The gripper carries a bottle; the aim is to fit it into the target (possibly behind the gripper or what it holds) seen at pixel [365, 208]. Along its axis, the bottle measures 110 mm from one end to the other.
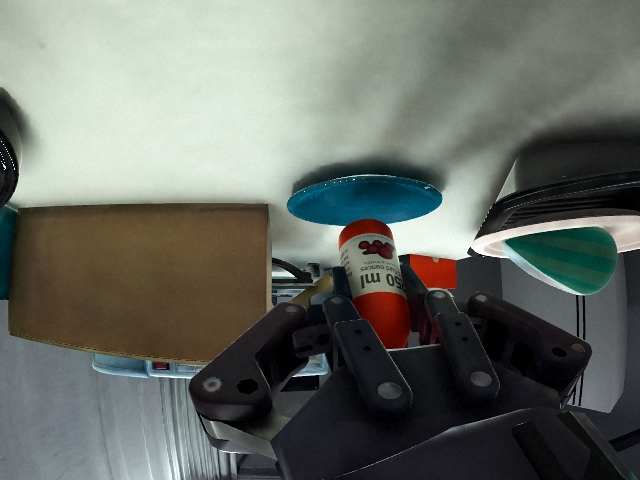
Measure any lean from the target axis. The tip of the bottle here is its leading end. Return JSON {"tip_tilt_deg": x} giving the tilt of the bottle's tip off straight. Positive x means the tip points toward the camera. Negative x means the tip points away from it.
{"tip_tilt_deg": -32}

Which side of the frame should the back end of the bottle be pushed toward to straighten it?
Left

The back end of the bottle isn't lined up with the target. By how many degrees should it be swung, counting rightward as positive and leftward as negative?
-5°
